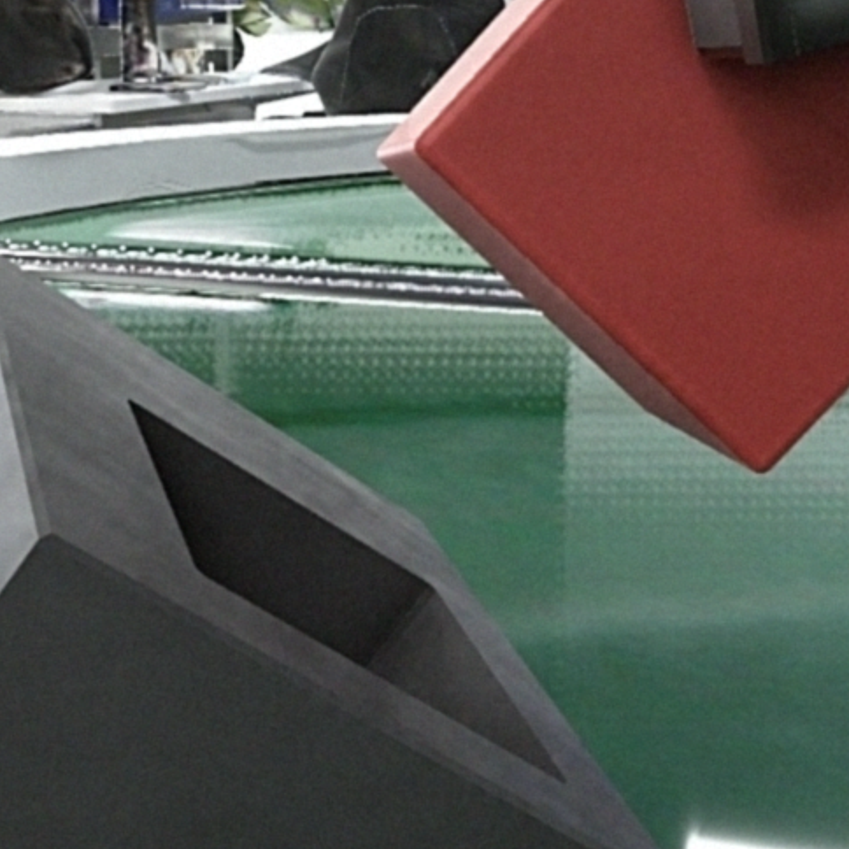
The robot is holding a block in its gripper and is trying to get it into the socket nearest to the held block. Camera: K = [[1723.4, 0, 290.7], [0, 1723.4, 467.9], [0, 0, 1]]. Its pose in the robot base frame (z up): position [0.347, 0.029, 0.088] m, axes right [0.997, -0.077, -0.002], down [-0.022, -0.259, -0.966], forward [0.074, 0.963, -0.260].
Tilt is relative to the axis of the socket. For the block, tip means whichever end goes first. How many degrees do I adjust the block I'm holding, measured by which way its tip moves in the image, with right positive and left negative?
6°
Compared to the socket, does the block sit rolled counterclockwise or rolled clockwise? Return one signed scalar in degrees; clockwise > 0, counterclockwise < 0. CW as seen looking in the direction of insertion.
17
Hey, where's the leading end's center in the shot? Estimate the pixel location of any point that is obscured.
[547, 300]
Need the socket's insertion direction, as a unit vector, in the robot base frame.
[-0.59, 0.02, -0.81]
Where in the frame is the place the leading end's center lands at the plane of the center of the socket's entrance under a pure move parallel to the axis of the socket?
[335, 579]
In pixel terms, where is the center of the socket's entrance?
[334, 580]
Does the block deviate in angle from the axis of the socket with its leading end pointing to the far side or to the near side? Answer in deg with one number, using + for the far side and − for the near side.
-5
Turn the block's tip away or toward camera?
away
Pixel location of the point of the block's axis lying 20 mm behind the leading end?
[719, 115]
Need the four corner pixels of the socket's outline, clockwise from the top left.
[125, 396], [433, 585], [572, 788], [197, 572]
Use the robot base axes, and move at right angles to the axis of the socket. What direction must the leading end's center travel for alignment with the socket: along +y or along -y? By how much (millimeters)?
-y, 0.4 mm
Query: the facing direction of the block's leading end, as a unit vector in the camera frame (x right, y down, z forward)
[-0.67, 0.73, 0.10]
